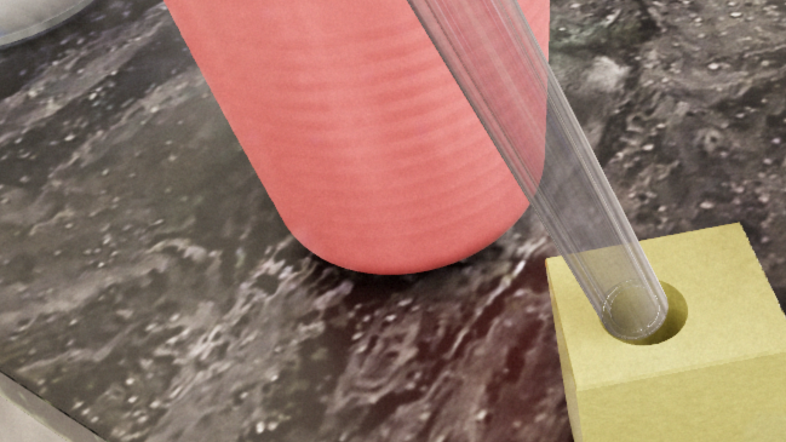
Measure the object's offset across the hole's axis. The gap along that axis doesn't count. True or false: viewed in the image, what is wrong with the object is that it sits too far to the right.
False

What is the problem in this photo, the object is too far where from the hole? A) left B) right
A

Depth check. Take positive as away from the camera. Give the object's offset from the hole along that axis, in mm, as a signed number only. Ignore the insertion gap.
-1.0

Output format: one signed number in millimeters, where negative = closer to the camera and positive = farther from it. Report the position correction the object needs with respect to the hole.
1.0

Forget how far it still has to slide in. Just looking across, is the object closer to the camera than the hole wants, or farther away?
closer

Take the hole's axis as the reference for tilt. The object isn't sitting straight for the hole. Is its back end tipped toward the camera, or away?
Toward

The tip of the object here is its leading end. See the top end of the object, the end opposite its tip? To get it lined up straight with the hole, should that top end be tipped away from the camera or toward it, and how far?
Away from the camera, 12.2 degrees.

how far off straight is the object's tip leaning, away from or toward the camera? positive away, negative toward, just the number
+12.2°

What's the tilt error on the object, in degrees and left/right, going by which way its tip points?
13.0° right

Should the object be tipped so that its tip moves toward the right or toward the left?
Its tip should move toward the left.
